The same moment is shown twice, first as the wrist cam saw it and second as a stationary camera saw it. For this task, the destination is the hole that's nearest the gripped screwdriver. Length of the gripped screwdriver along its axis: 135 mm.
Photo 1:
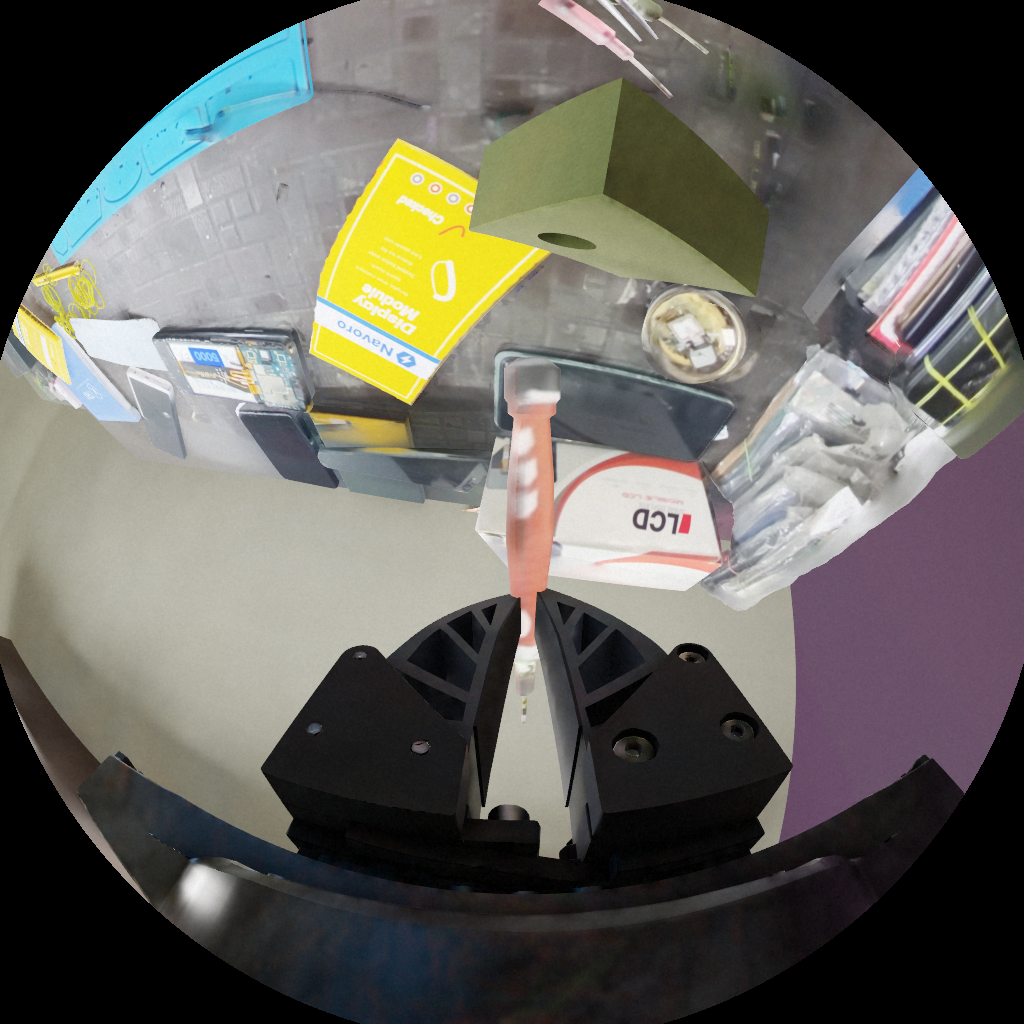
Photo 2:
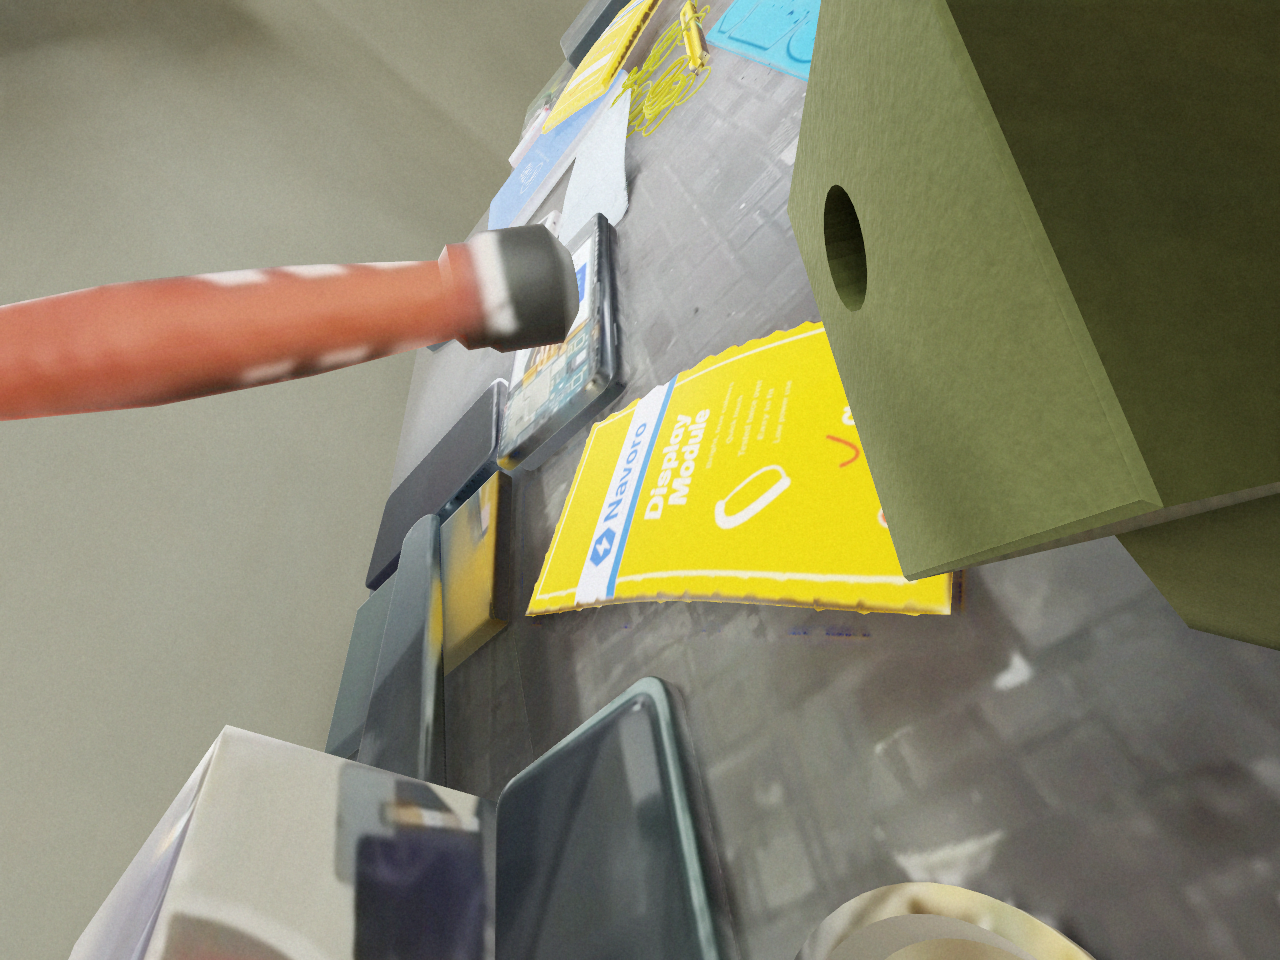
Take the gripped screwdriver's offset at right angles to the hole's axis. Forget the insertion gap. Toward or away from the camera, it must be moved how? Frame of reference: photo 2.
Toward the camera
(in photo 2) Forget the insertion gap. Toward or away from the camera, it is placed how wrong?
Too far away from the camera
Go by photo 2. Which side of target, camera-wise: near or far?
Far.
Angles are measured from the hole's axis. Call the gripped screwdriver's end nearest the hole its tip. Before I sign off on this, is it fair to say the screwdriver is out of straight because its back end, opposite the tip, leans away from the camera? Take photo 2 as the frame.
No
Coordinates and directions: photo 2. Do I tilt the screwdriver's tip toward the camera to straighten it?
Yes.
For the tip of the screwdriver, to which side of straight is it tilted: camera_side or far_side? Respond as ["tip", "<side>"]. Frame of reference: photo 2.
["tip", "far_side"]
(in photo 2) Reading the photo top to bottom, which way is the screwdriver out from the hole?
Toward the top
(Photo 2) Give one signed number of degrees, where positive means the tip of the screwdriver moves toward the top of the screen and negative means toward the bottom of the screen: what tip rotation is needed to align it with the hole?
5.8
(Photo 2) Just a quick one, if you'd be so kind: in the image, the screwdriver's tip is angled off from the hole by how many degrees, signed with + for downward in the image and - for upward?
+5.8°
